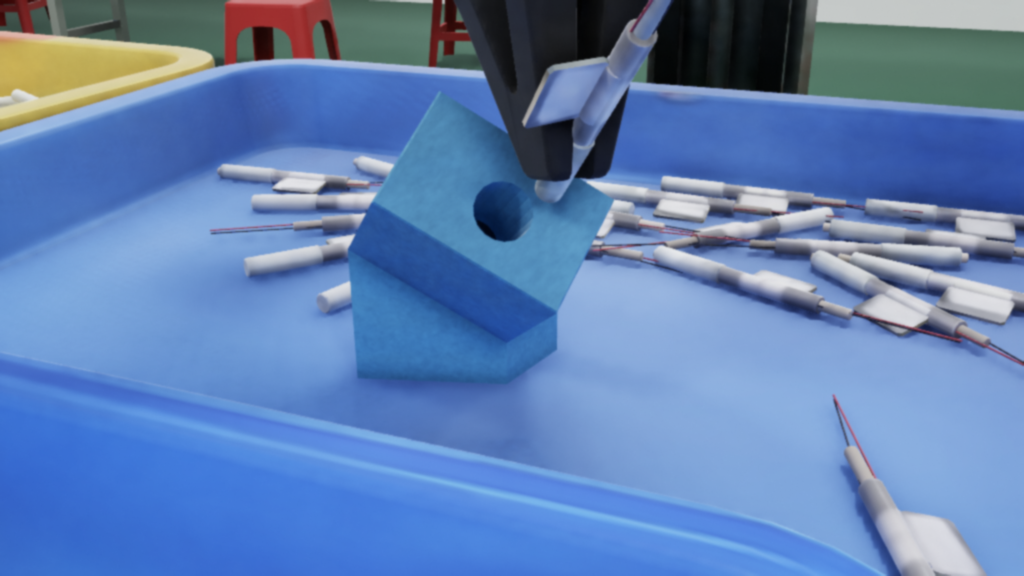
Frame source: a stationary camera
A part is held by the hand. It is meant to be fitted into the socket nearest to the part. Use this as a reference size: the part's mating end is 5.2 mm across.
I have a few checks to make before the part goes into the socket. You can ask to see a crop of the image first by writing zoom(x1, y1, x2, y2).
zoom(430, 80, 680, 330)
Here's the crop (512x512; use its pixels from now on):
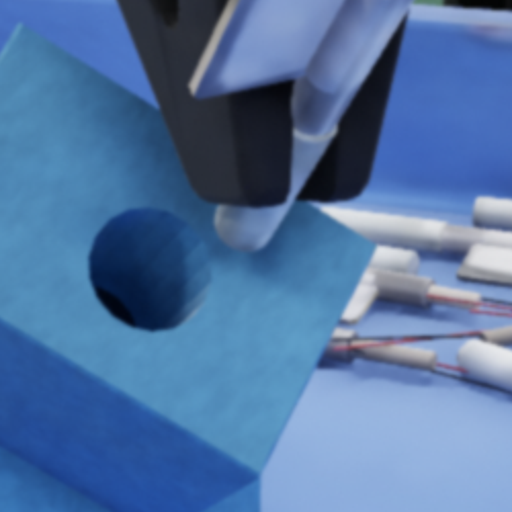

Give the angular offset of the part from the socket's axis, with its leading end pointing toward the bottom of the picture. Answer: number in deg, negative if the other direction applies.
+8

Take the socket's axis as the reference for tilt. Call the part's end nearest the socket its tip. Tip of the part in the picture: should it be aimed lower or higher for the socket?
higher

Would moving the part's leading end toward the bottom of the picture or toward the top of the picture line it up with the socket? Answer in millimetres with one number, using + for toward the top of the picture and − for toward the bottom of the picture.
-3.5

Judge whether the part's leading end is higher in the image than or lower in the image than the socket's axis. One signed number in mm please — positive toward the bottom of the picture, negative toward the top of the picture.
-3.5

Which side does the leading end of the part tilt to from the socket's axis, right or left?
right

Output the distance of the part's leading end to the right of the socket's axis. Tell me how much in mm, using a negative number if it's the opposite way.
+7.3

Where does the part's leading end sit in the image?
[242, 225]

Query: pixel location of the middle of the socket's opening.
[150, 269]

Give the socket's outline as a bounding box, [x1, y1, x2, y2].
[89, 207, 210, 331]

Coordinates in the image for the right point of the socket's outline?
[212, 274]

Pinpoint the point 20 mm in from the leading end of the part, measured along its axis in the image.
[309, 113]

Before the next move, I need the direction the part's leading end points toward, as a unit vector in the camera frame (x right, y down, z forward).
[-0.22, 0.35, 0.91]

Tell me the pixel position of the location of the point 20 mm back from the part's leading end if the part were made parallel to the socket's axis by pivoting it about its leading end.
[324, 146]

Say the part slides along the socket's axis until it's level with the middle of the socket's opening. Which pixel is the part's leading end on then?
[230, 237]
